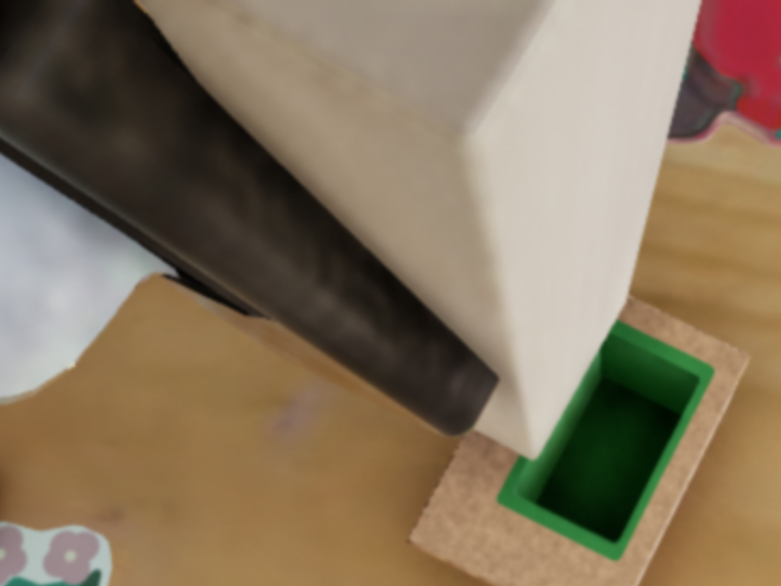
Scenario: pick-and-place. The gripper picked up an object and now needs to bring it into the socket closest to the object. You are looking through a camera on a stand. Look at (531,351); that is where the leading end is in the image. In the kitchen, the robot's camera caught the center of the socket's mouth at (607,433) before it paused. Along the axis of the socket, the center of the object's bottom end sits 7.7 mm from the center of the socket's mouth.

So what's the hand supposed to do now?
Swing the object's rear end 4 deg left and 4 deg away from the camera, pivoting on its leading end. Shift the object 7.2 mm right and 10.8 mm toward the camera. Then guide it straight in.
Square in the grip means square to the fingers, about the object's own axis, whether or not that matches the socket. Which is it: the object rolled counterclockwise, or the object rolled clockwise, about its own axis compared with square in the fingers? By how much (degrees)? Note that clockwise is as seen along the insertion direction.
1 deg clockwise
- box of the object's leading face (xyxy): [432, 242, 627, 463]
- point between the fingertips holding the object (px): (484,222)
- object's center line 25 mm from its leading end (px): (523,281)
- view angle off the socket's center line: 13 deg
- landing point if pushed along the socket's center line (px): (538,370)
